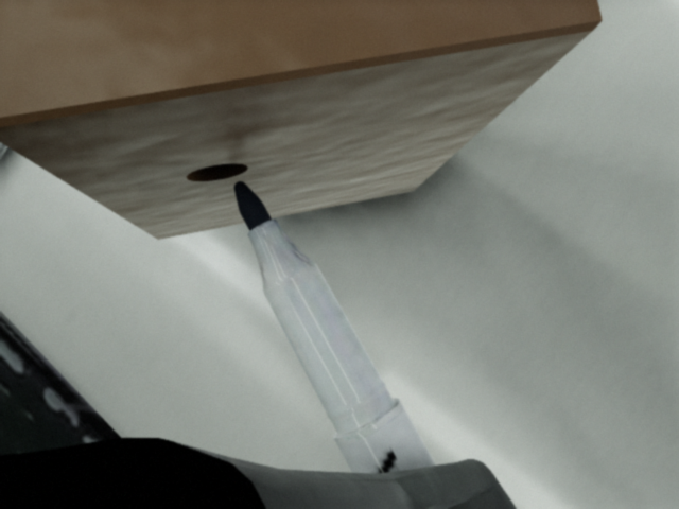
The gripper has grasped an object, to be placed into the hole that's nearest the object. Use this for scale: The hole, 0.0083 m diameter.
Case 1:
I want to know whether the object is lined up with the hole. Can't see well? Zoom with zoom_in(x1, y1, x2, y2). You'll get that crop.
zoom_in(120, 40, 420, 340)
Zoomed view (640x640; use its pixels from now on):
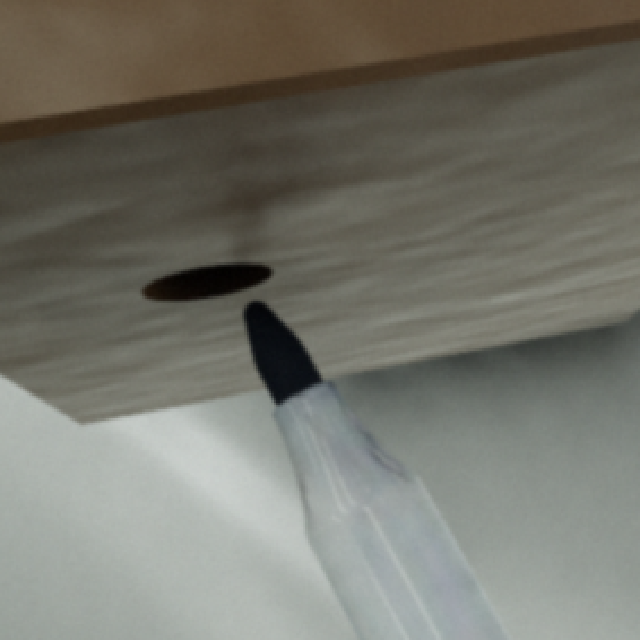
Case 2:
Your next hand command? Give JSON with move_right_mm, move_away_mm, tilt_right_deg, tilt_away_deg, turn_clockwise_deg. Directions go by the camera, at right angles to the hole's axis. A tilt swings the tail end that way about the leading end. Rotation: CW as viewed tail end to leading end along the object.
{"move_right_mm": -2.4, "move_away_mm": 0.3, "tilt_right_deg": -17, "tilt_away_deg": 3, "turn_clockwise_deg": 0}
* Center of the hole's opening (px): (208, 283)
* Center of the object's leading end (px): (250, 302)
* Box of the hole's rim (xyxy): [141, 263, 273, 301]
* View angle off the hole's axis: 76°
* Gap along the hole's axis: 1.8 mm
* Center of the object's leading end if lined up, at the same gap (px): (213, 310)
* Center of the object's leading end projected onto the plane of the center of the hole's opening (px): (245, 275)
